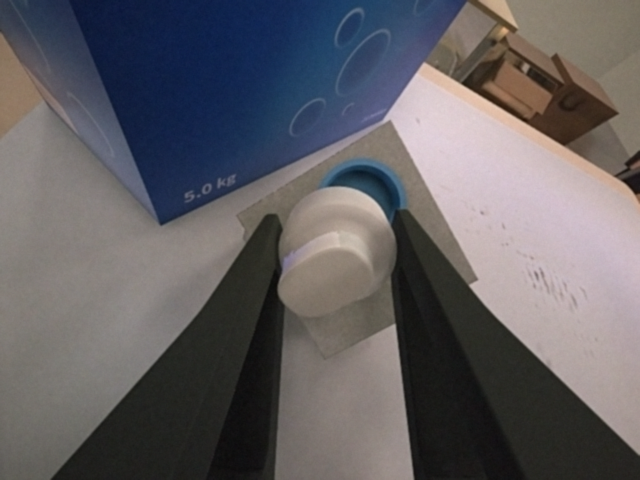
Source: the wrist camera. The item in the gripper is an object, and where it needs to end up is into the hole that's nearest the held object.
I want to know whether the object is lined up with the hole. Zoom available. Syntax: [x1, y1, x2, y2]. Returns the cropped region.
[240, 70, 470, 300]
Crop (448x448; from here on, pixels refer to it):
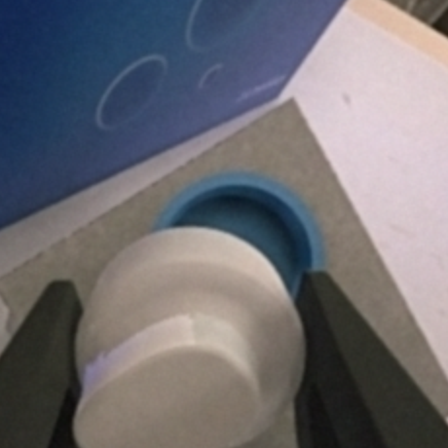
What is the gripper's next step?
Swing the object's back end 21 degrees toward the top of the picture, pivoting on its leading end. Move the object 10.9 mm to the right and 11.1 mm toward the top of the picture. Then guide it straight in.
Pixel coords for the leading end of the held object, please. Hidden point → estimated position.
[188, 324]
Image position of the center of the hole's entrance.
[234, 263]
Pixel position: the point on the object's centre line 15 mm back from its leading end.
[188, 371]
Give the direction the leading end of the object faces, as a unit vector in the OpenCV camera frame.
[0.05, -0.45, 0.89]
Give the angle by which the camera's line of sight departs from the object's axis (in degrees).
26
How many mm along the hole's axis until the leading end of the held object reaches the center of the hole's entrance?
Unclear when looking along the axis: probably 23 to 36 mm. A look from the side would settle it.
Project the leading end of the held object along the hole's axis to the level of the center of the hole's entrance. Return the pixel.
[186, 311]
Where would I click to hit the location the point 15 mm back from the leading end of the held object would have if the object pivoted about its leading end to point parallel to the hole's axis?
[189, 335]
